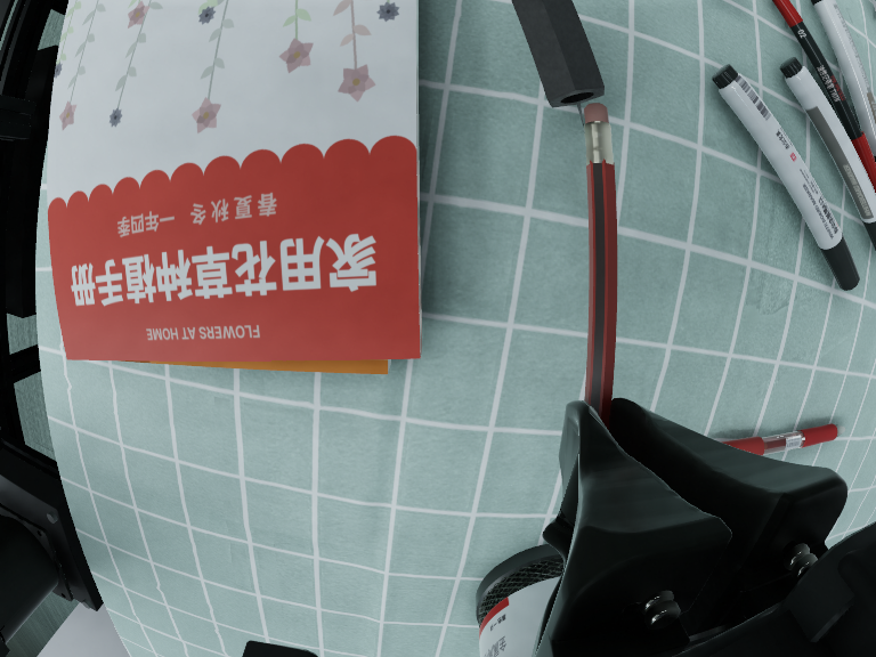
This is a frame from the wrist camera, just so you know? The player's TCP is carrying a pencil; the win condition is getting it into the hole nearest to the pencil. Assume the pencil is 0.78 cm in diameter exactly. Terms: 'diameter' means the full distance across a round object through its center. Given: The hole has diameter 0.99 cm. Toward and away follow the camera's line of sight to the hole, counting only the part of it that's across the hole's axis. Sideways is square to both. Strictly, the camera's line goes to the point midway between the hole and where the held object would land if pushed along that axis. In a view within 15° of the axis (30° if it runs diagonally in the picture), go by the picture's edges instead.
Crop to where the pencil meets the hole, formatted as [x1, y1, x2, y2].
[540, 80, 680, 220]
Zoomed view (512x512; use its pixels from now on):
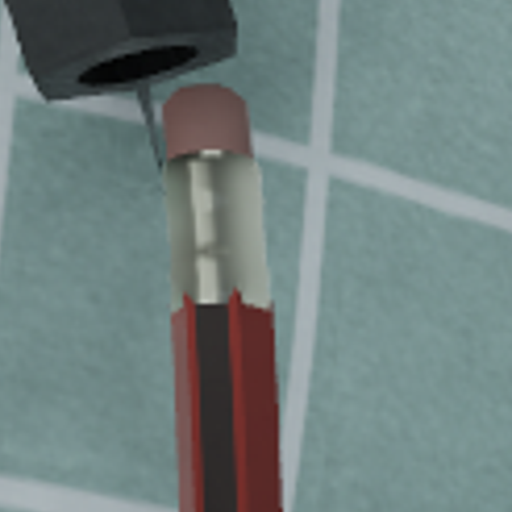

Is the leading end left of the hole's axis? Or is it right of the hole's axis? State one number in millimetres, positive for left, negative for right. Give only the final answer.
-4

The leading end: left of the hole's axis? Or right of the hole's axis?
right

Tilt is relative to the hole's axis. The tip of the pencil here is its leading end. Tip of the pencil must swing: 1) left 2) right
1

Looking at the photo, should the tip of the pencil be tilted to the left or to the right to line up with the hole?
To the left.

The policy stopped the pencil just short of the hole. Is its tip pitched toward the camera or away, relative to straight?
Its tip is pitched away from the camera.

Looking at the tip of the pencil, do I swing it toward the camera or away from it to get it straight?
Toward

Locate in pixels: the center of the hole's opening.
(137, 66)

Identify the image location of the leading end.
(204, 96)

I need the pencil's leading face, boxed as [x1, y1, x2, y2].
[160, 79, 247, 112]

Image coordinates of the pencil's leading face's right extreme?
(247, 94)

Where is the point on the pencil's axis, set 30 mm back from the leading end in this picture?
(229, 471)

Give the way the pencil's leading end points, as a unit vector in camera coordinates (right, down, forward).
[-0.01, -0.99, -0.12]

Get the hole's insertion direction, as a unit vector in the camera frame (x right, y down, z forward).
[-0.27, -0.94, -0.22]

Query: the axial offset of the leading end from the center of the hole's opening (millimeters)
4 mm

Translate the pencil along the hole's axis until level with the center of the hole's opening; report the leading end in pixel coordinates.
(190, 53)

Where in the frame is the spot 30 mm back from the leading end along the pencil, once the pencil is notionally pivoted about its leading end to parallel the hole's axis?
(305, 468)

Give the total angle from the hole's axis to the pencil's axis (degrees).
16°
